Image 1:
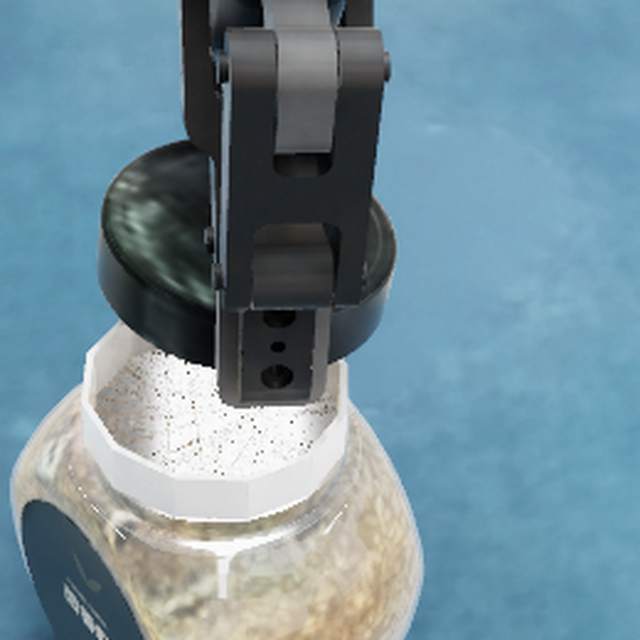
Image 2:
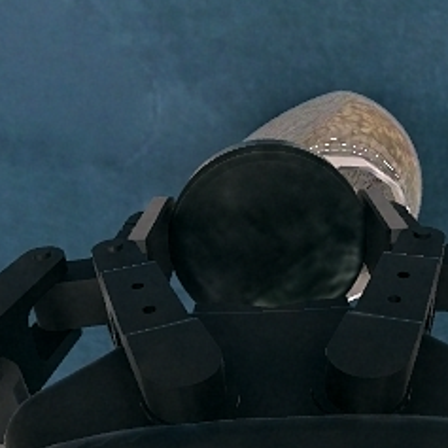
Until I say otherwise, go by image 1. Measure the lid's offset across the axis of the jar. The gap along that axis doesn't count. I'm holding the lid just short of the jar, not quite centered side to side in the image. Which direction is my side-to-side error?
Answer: Rightward.
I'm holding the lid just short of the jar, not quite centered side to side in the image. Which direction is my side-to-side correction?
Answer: Leftward.
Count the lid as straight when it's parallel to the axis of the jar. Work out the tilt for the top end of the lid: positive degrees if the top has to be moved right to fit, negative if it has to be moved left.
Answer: -6.1°
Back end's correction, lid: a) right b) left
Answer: b
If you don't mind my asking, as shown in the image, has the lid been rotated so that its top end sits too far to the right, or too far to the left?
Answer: Its top end sits 6.1° too far to the right.
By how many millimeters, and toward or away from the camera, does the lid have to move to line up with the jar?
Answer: 26.7 mm toward the camera.
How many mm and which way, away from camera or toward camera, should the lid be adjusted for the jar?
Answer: 26.7 mm toward the camera.
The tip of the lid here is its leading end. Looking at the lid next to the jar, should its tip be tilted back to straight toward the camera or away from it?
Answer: Its tip should be tilted back away from the camera.
